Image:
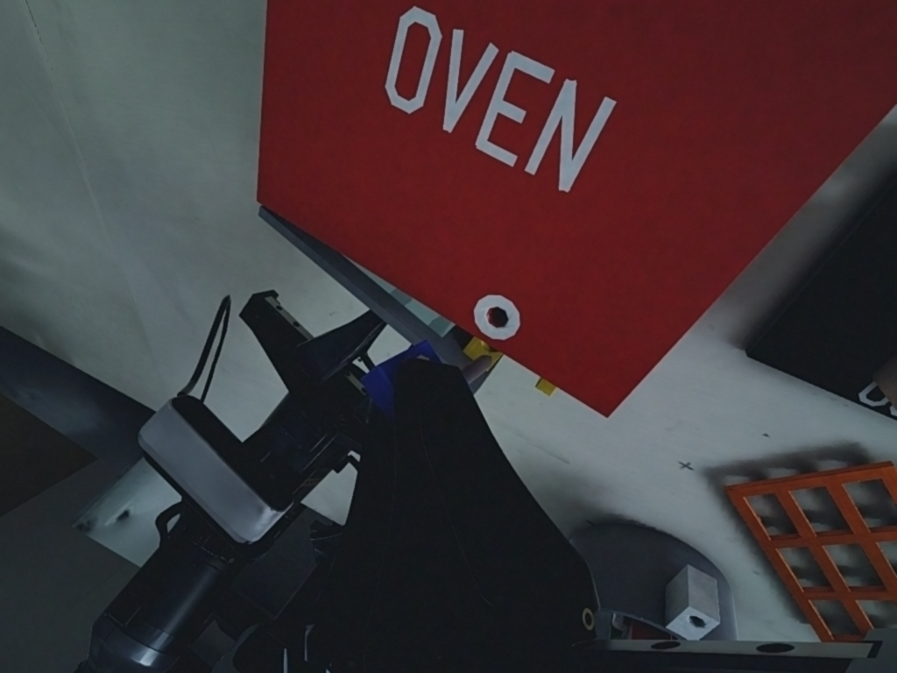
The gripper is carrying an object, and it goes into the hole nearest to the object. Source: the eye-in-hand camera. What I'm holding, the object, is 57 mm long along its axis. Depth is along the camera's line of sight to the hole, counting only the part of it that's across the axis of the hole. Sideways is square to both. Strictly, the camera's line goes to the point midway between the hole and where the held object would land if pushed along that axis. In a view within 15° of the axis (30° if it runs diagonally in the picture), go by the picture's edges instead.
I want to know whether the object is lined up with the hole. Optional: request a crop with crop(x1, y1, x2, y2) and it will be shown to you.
crop(430, 270, 580, 420)
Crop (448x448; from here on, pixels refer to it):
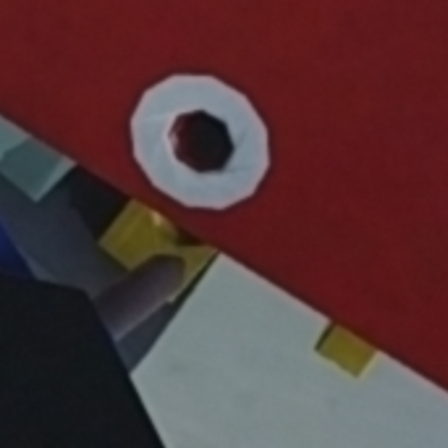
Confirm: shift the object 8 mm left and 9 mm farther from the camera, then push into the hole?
No. That move goes the wrong way. Tilt the object's tail end 9 degrees right and 2 degrees farther from the camera, pivoting on its leading end. Move the object 8 mm left and 9 mm closer to the camera. Then slide it straight in.
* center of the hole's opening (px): [198, 143]
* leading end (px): [179, 262]
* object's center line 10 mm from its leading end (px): [143, 289]
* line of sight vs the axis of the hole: 31 degrees
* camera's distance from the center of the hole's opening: 16.8 cm
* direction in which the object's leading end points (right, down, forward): [0.54, -0.30, 0.79]
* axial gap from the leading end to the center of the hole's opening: 13 mm
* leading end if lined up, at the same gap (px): [164, 181]
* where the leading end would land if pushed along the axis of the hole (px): [212, 220]
